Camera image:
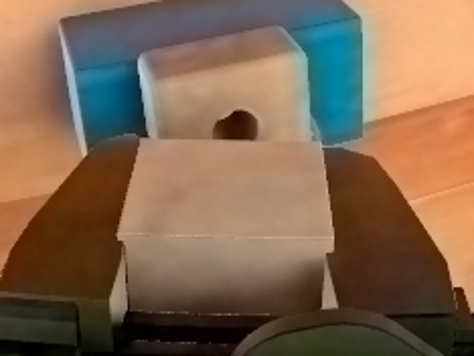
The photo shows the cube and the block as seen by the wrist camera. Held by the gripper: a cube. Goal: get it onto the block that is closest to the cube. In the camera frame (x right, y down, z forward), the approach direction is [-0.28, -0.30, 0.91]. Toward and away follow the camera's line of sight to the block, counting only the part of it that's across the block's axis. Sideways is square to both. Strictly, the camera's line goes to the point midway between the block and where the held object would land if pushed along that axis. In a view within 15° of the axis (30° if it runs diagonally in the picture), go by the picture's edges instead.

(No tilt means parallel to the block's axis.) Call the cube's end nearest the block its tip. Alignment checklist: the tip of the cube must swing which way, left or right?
left
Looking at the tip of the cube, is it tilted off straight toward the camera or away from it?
Away
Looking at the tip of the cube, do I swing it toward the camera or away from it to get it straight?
Toward
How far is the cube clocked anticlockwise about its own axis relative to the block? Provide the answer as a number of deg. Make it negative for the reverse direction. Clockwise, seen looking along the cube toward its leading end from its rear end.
-6
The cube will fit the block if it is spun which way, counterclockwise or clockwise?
counterclockwise
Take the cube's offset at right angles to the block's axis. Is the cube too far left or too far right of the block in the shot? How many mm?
Left, 8.1 mm
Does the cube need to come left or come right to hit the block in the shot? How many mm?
Right, 8.1 mm
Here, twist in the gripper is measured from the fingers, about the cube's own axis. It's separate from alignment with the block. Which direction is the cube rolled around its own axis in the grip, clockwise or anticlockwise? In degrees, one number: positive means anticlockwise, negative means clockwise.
0
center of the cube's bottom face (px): (230, 213)
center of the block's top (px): (237, 134)
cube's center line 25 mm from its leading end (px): (225, 303)
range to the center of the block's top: 17.2 cm
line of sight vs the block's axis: 34°
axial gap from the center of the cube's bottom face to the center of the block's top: 20.0 mm
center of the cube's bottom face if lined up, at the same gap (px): (271, 189)
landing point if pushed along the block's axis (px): (200, 156)
